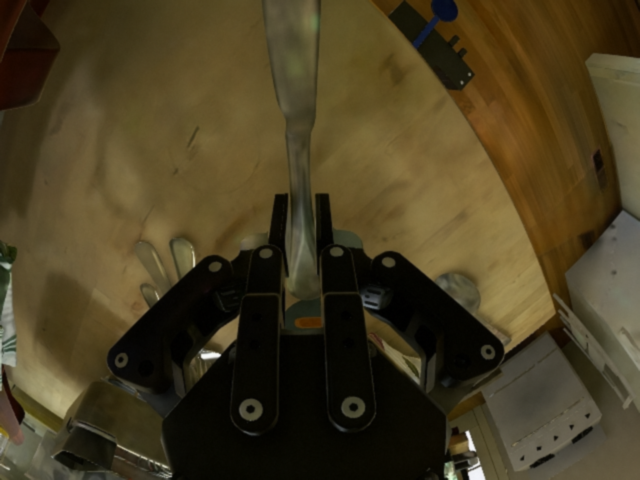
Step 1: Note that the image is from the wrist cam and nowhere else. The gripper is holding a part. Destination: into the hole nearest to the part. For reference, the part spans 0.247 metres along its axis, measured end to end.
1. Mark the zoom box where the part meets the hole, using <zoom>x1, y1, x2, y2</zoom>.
<zoom>210, 150, 440, 380</zoom>
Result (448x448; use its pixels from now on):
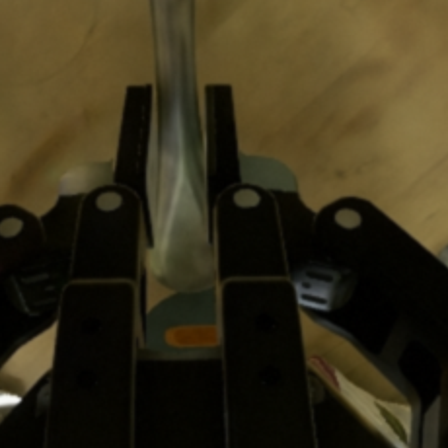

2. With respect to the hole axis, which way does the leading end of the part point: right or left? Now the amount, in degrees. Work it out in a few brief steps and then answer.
Leading end at (190, 290)
50 mm back along its center line: (183, 186)
If it were straight, that would be at (184, 166)
The difference has a component of 1.6 px left
At about 3.36 px/mm, that's 1.6 / 3.36 = 0.5 mm
Its tail end leans asin(0.5 / 50) = 1° that way, so its leading end points right
Final answer: 1 degree right

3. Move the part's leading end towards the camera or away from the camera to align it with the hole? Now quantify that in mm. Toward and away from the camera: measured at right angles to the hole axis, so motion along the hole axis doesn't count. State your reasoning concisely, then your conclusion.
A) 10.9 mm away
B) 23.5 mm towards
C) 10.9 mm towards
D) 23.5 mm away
Leading end at (190, 290), hole at (214, 335)
Gap along the axis ≈ 12.2 mm
Pushed straight in, it lands at (191, 314)
Its miss has a component of 21.2 px away from the camera
Scale that way ≈ 1.95 px/mm
Offset = 21.2 / 1.95 = 10.9 mm
Final answer: C

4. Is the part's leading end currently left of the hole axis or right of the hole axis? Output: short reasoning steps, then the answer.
Leading end at (190, 290), hole at (214, 335)
Gap along the axis ≈ 12.2 mm
Pushed straight in, it lands at (191, 314)
Its miss has a component of 21.8 px left
Scale that way ≈ 2.78 px/mm
Offset = 21.8 / 2.78 = 7.8 mm
Final answer: Left

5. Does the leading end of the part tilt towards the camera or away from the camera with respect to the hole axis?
Away

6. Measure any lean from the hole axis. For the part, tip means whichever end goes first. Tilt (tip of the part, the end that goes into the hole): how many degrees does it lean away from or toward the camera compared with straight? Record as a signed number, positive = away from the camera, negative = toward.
12°

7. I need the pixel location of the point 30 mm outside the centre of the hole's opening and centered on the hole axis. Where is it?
(213, 270)

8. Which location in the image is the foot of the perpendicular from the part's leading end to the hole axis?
(214, 310)

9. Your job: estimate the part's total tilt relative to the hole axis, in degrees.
12
